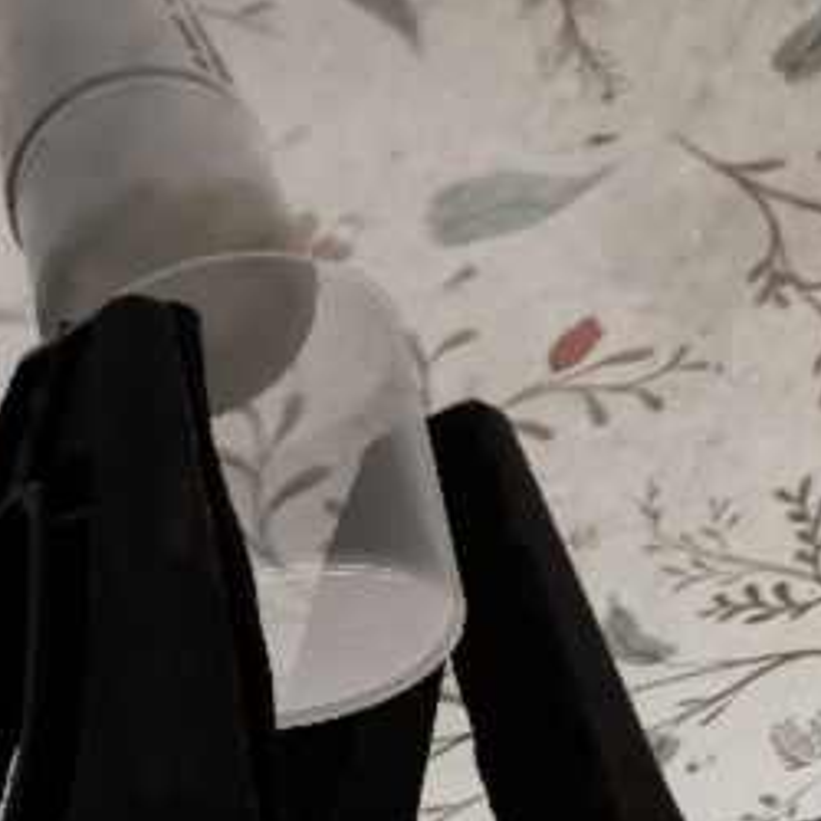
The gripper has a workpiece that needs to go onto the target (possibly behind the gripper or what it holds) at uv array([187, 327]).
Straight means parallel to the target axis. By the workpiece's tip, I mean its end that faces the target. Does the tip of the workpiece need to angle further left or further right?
Further left
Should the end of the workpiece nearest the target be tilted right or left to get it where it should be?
left
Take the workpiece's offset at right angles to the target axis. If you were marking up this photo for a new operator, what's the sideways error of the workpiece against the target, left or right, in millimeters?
Right, 3 mm
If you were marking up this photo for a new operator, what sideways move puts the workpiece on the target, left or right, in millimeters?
Left, 3 mm
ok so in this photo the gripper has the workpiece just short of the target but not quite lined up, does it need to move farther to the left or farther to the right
farther to the left
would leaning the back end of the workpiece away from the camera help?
no
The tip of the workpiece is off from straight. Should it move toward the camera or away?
away
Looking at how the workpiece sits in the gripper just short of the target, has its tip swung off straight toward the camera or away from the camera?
Its tip has swung 17° toward the camera.
